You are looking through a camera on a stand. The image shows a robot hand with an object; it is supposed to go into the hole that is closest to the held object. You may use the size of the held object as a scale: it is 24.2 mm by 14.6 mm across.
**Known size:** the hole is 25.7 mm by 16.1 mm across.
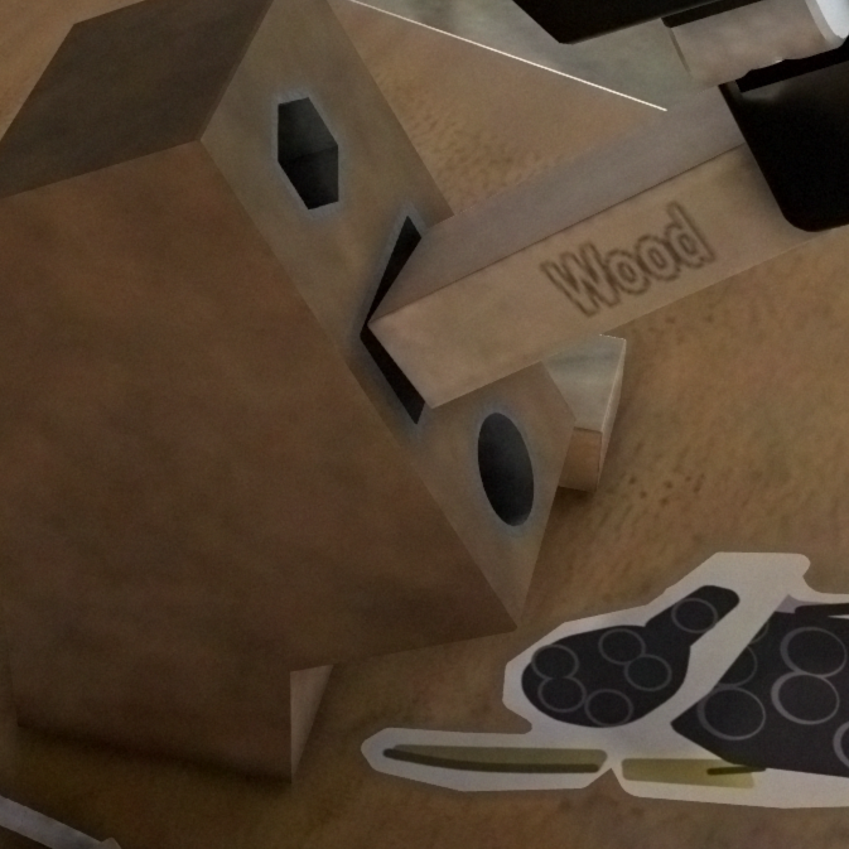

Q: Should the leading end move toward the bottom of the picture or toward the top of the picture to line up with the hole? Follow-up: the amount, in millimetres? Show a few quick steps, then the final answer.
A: Leading end at (428, 317), hole at (411, 318)
Gap along the axis ≈ 2.7 mm
Pushed straight in, it lands at (411, 321)
Its miss has a component of 3.0 px toward the bottom of the picture
Scale that way ≈ 7.47 px/mm
Offset = 3.0 / 7.47 = 0.4 mm
Answer: Up, 0.4 mm
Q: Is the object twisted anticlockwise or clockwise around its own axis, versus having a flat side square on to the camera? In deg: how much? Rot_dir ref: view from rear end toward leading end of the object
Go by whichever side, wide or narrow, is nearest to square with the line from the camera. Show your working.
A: Across its leading end, its midline runs from (396, 275) to (460, 358)
Square to the camera, that would run from (405, 267) to (451, 367)
So it's rolled about 21° anticlockwise
Answer: Anticlockwise, 21°
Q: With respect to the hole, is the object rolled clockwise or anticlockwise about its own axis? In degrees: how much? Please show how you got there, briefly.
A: Across its leading end, its midline runs from (396, 275) to (460, 358)
Matched to the hole, that would run from (394, 279) to (462, 354)
So it's rolled about 8° clockwise
Answer: Clockwise, 8°
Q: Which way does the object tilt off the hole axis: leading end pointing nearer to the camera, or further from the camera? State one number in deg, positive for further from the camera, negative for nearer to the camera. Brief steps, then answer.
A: If it were straight, the object would be seen about 62° from end-on
It's seen about 56° from end-on
Its rear end leans 62 - 56 = 6° nearer to the camera, so its leading end points further from the camera
Answer: 6
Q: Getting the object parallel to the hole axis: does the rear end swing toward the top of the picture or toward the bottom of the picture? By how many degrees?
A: Down, 9°
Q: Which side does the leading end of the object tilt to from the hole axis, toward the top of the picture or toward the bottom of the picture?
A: Down
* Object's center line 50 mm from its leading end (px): (734, 173)
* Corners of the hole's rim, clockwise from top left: (407, 214), (460, 301), (416, 426), (358, 336)
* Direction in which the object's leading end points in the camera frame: [-0.77, 0.37, 0.52]
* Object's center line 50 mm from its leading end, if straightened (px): (773, 231)
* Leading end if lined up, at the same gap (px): (429, 313)
